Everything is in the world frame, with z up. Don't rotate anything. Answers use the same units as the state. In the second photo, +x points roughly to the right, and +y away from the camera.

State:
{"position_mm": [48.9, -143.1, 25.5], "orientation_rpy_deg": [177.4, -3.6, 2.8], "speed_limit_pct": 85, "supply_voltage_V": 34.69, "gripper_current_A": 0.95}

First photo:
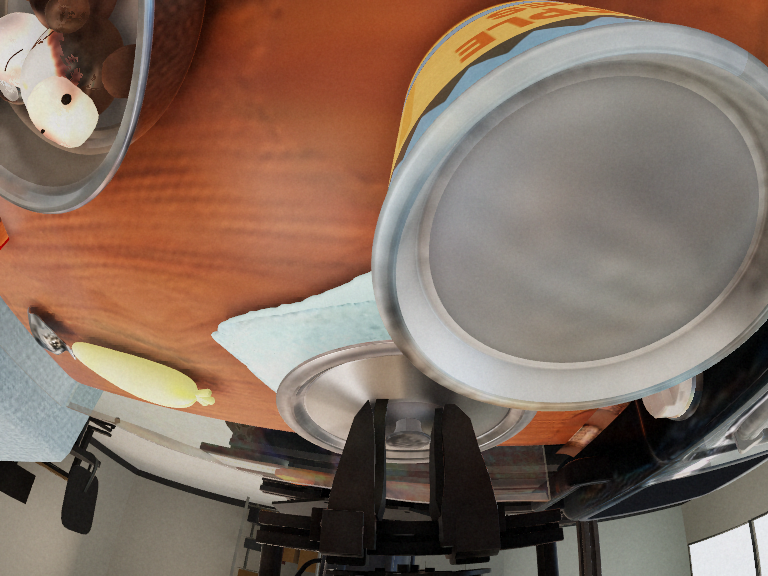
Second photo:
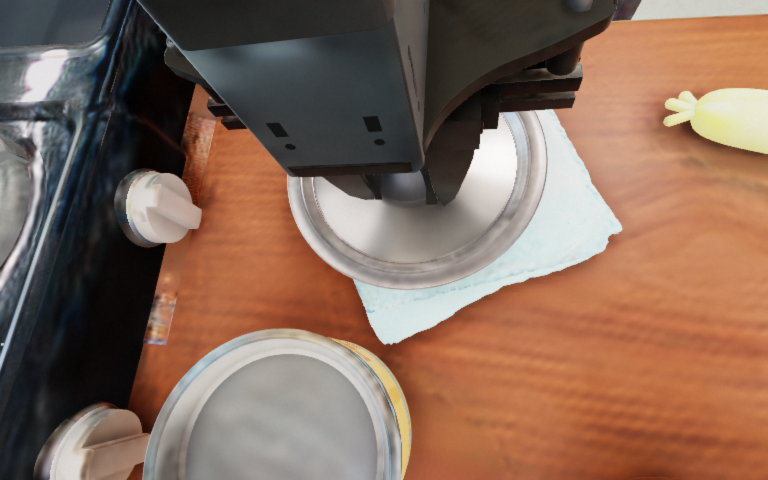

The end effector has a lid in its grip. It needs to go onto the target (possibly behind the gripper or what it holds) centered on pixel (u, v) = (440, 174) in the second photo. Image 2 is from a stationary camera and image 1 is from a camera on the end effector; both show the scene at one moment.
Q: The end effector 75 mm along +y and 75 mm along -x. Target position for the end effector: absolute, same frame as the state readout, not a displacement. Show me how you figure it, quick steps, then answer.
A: Now at [48.9, -143.1, 25.5]
Move by [-75.0, 75.0, 0.0]
x: 48.9 - 75.0 = -26.1
y: -143.1 + 75.0 = -68.1
z: 25.5 + 0.0 = 25.5
So: [-26.1, -68.1, 25.5]

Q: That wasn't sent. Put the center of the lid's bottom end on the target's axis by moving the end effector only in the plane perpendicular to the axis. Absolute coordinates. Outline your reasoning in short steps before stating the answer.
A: Now at [48.9, -143.1, 25.5]
Move by [11.5, 2.5, 0.0]
x: 48.9 + 11.5 = 60.4
y: -143.1 + 2.5 = -140.6
z: 25.5 + 0.0 = 25.5
So: [60.4, -140.6, 25.5]
